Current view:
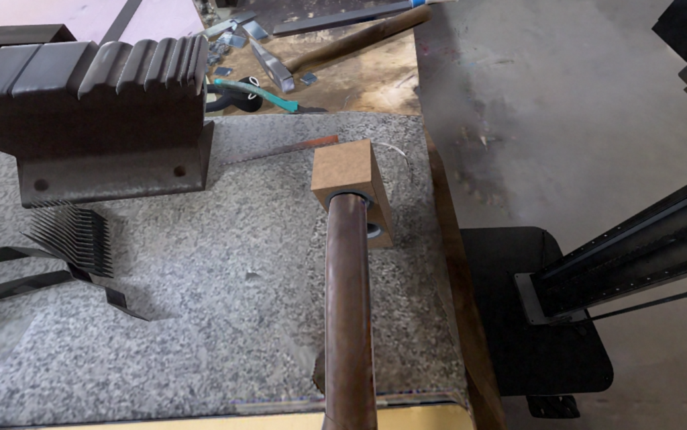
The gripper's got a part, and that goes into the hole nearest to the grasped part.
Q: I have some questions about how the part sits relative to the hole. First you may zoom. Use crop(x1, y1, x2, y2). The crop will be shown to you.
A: crop(250, 120, 490, 360)
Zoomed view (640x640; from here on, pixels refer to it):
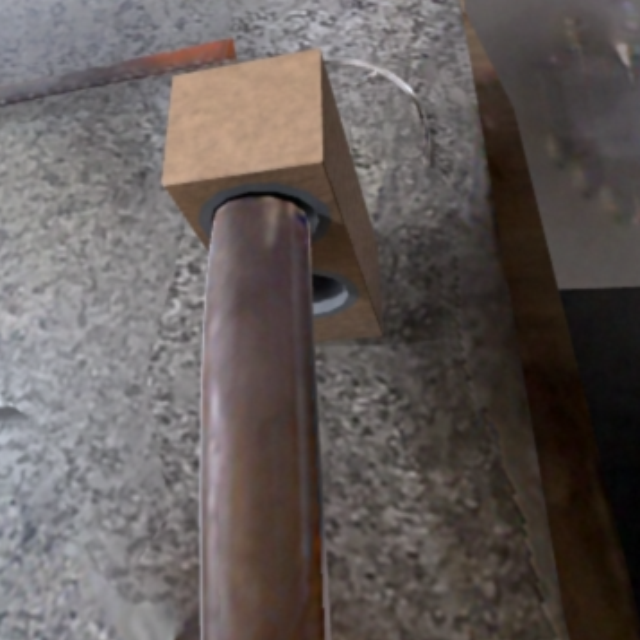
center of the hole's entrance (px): [264, 221]
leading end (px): [261, 221]
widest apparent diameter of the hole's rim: 108 px
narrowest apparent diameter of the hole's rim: 57 px
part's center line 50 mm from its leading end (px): [258, 399]
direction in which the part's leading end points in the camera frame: [0.02, -0.87, 0.50]
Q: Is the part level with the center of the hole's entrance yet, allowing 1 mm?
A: yes
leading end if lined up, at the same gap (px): [264, 224]
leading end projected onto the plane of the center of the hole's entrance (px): [261, 218]
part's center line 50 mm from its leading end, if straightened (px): [256, 399]
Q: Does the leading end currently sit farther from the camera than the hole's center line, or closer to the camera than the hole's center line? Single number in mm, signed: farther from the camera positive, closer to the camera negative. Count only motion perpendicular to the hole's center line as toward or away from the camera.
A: -1
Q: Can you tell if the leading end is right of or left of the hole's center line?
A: left
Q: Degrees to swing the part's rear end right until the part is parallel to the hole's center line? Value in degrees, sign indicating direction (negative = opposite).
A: -0.5
